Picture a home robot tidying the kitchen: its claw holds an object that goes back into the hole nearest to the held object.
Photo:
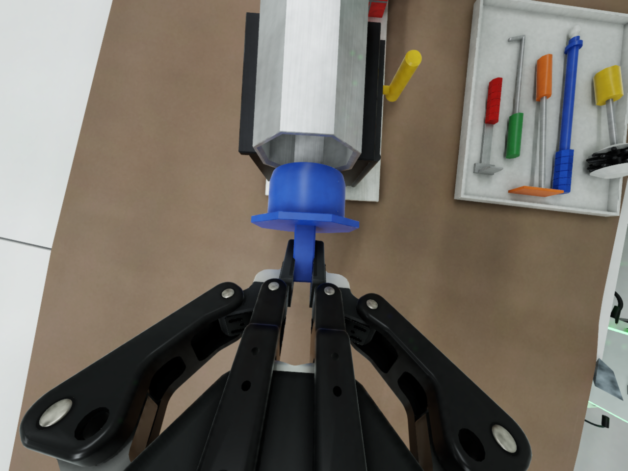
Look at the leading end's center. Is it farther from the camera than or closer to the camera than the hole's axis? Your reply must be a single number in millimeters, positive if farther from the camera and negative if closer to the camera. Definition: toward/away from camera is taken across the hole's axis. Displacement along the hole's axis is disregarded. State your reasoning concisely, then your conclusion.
Leading end at (308, 177), hole at (307, 159)
Gap along the axis ≈ 7.5 mm
Pushed straight in, it lands at (308, 166)
Its miss has a component of 6.9 px farther from the camera
Scale that way ≈ 0.61 px/mm
Offset = 6.9 / 0.61 = 11.3 mm
Answer: 11.3
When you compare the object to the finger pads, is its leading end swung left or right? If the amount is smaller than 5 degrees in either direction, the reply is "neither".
neither
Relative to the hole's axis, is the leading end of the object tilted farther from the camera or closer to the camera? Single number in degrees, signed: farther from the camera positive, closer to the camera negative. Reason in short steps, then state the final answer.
If it were straight, the object would be seen about 73° from end-on
It's seen about 69° from end-on
Its tail end leans 73 - 69 = 4° closer to the camera, so its leading end points farther from the camera
Answer: 4
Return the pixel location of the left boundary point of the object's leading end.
(272, 175)
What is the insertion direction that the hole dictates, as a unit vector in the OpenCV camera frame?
[0.05, -1.00, 0.01]
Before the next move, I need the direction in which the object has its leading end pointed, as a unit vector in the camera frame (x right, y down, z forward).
[0.05, -1.00, 0.08]
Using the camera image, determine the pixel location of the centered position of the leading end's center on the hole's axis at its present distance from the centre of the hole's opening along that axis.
(306, 171)
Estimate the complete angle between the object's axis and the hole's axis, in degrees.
4 degrees
